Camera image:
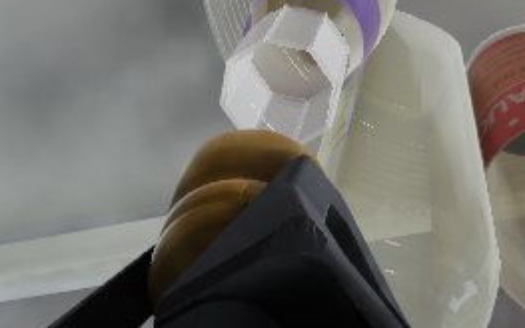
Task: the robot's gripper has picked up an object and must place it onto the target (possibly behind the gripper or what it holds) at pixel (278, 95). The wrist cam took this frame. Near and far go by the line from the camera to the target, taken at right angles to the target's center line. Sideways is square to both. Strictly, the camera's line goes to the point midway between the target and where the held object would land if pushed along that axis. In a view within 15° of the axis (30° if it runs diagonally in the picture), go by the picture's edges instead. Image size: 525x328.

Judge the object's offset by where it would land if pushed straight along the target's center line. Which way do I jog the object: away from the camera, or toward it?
toward
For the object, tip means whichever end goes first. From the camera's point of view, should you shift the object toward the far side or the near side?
The near side
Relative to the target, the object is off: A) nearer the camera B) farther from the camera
B
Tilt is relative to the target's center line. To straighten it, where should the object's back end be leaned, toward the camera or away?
It should be leaned toward the camera.
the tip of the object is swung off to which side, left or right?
left
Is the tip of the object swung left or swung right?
It's swung left.
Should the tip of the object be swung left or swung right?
It should be swung right.
